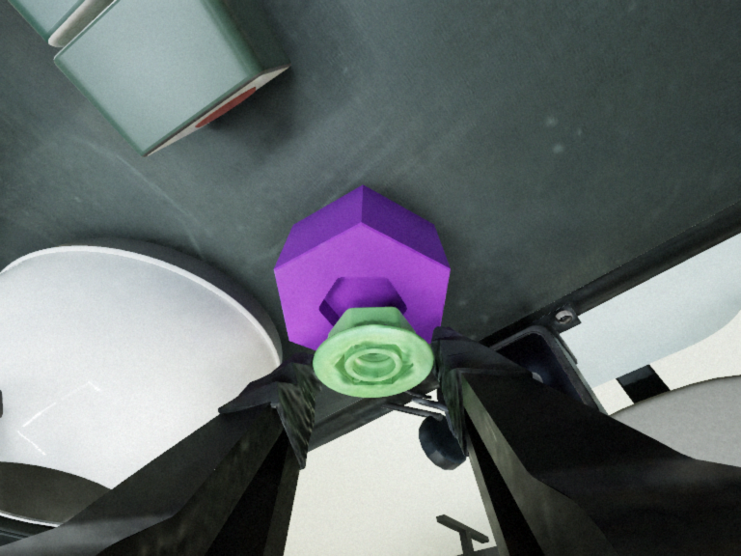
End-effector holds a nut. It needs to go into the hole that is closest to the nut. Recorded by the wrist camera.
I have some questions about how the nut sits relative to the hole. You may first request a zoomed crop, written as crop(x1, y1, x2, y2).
crop(280, 250, 460, 430)
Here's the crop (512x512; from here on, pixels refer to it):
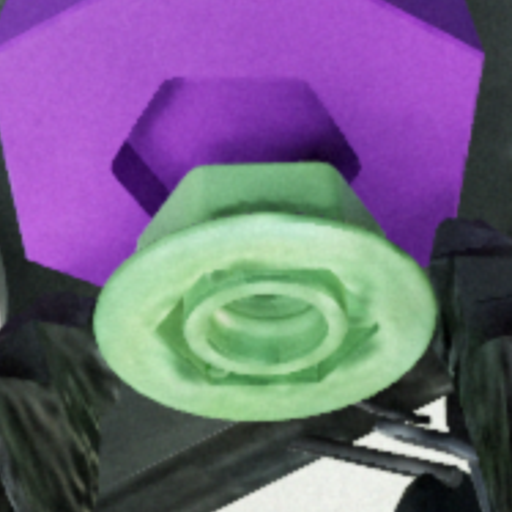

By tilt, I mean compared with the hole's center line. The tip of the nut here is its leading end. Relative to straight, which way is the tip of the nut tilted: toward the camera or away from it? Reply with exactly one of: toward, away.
toward

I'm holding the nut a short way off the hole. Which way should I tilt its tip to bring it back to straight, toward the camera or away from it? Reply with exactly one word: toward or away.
away

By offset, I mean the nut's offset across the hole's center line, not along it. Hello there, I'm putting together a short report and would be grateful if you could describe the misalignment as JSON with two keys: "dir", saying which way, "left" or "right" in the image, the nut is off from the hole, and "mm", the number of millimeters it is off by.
{"dir": "right", "mm": 3.0}

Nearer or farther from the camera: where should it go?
nearer

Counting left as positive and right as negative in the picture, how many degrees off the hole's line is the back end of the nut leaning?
-2°

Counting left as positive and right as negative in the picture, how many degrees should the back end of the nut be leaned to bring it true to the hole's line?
2°

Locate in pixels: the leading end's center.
x=261, y=235

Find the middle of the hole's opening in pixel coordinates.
x=235, y=167

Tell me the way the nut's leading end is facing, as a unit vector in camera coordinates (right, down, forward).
[-0.04, -0.66, 0.75]

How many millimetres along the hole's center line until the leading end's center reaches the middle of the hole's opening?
10.3 mm

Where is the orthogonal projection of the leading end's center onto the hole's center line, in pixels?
x=234, y=229

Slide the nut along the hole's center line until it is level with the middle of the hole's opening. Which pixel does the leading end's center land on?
x=261, y=173

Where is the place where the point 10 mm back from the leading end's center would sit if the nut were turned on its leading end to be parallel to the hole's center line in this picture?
x=262, y=306

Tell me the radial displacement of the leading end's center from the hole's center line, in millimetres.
3.1
